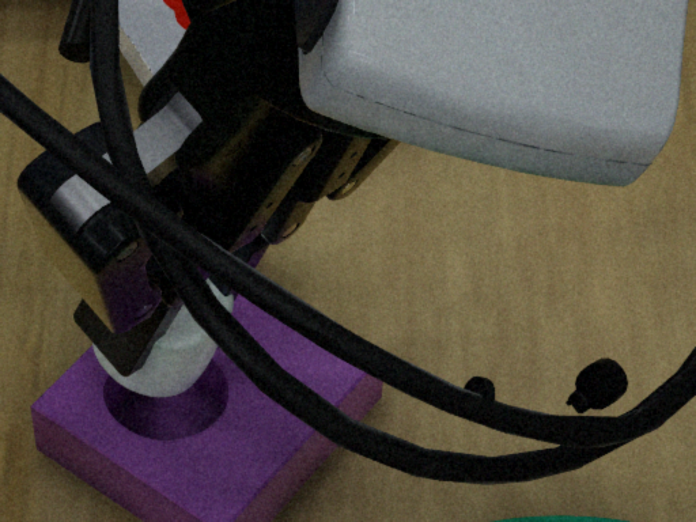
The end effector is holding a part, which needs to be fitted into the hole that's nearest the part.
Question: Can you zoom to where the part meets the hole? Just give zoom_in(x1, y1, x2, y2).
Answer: zoom_in(20, 192, 350, 522)
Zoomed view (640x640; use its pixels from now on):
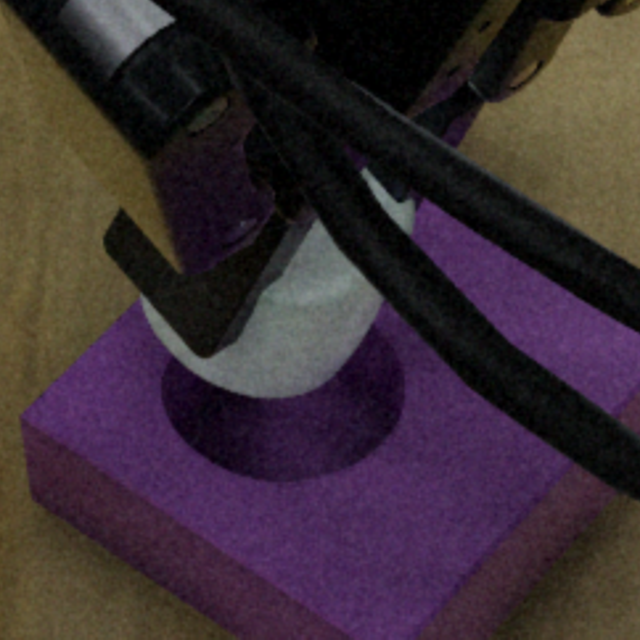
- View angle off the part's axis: 36°
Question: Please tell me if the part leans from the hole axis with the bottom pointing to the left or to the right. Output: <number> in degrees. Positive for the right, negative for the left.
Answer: -20
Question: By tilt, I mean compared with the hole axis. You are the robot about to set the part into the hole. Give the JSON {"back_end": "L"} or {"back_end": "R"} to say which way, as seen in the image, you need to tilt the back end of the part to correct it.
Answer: {"back_end": "L"}
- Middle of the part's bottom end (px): [241, 317]
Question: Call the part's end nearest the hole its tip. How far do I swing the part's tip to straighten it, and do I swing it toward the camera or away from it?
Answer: 5°, toward the camera
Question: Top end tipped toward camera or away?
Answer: toward
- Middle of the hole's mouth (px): [283, 389]
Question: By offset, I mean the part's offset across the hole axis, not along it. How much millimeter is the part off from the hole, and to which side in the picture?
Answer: 4.9 mm to the left
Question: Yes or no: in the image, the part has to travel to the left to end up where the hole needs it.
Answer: No
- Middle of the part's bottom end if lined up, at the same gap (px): [281, 361]
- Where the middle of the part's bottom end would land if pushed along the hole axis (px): [243, 345]
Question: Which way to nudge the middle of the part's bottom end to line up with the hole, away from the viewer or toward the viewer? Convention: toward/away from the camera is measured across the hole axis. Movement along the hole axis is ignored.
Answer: Toward
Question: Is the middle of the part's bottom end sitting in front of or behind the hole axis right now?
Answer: Behind
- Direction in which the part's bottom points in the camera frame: [-0.38, 0.54, 0.76]
